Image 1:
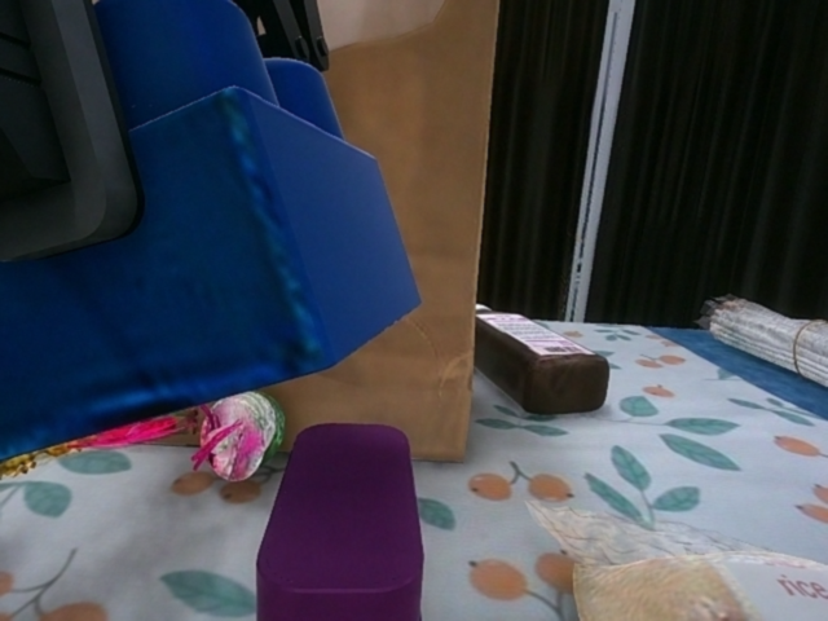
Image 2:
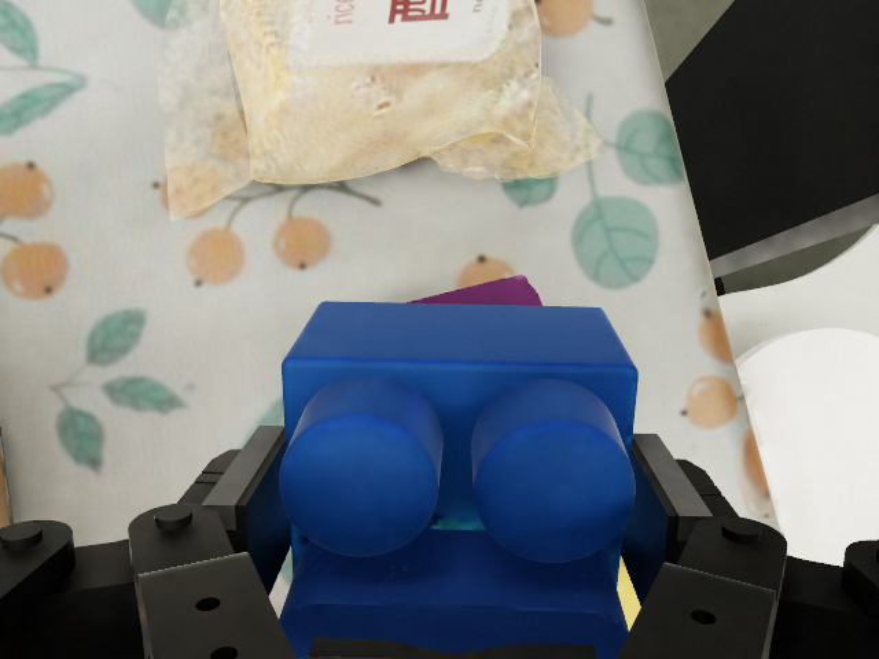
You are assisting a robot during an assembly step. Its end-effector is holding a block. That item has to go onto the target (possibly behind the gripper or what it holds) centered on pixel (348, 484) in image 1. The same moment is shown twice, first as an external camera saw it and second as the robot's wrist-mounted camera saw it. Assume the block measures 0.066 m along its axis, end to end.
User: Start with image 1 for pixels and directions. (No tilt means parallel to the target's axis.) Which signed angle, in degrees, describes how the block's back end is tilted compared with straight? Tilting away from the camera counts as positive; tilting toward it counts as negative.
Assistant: +12°

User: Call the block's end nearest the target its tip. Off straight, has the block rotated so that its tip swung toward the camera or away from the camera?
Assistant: Toward the camera

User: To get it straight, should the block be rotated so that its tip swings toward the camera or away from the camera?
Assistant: Away from the camera

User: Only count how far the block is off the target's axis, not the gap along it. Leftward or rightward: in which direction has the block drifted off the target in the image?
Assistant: Leftward

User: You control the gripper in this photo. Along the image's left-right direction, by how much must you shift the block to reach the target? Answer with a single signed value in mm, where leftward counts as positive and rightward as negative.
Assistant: -20.6 mm

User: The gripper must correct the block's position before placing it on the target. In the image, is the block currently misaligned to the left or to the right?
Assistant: To the left

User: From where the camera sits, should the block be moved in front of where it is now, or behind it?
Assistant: in front

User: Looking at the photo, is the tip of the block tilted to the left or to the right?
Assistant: To the right.

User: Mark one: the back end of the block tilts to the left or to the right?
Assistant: left
